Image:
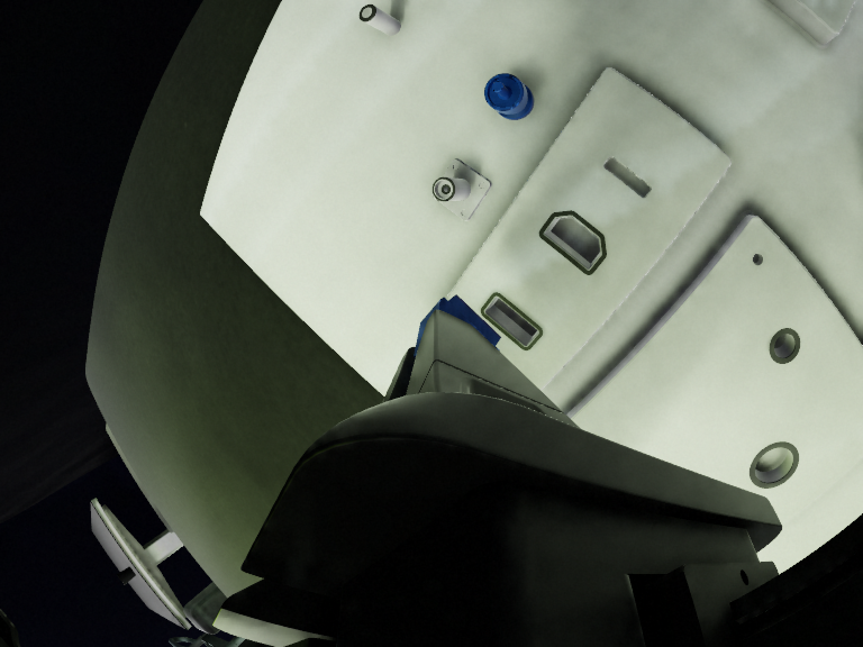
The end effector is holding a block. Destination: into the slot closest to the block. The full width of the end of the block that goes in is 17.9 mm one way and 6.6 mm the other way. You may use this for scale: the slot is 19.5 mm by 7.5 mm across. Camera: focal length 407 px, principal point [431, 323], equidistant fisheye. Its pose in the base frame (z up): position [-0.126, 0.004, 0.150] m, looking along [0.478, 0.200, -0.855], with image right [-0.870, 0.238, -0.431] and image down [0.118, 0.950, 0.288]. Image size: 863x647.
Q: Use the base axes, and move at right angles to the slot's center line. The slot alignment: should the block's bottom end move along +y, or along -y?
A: +y
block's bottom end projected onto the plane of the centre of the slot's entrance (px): [500, 299]
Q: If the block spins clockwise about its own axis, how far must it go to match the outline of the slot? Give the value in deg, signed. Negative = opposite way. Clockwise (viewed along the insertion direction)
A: -6.0
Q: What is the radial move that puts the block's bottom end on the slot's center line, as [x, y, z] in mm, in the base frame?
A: [-2.4, 8.6, 0.0]
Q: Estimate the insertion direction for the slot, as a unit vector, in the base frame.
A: [0.00, 0.00, -1.00]
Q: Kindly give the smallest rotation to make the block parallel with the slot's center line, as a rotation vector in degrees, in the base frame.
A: [3, 1, 0]
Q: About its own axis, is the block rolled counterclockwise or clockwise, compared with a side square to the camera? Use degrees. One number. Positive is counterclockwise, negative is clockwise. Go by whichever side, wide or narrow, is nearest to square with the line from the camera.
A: -1.2
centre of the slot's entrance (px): [511, 321]
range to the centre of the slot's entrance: 14.6 cm
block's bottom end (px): [471, 323]
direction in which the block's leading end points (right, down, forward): [0.40, -0.34, 0.85]
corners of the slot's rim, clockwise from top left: [496, 296], [538, 331], [526, 346], [484, 312]
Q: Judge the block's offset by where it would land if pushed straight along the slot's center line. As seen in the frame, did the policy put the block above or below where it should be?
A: Above
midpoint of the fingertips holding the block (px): [439, 343]
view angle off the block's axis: 27.1°
